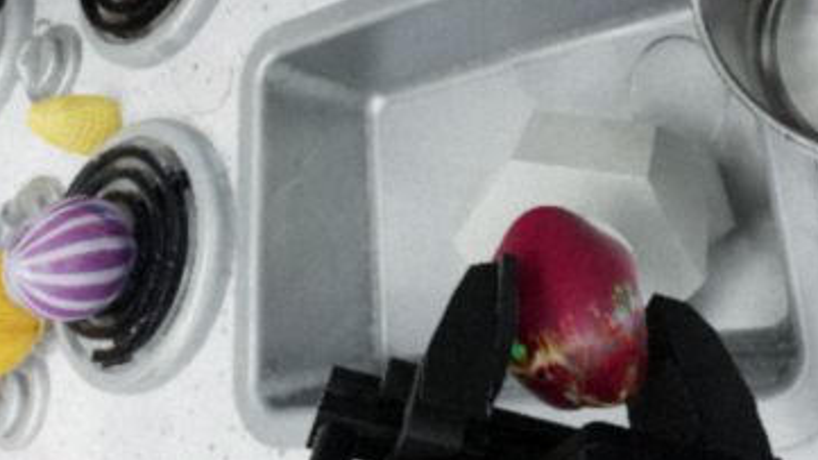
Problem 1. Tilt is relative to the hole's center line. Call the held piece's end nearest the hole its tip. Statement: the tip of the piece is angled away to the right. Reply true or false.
false
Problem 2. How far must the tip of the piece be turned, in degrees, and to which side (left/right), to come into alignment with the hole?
13 degrees, right
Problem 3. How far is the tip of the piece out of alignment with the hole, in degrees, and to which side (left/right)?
13 degrees, left
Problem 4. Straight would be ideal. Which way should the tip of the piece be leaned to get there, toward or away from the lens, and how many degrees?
Toward the lens, 14°
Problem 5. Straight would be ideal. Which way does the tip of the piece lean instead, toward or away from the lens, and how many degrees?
Away from the lens, 14°
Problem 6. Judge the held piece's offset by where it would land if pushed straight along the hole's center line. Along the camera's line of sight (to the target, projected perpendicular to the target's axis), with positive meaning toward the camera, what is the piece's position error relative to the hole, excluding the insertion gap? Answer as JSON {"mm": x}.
{"mm": 25.9}
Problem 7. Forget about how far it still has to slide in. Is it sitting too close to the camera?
Yes
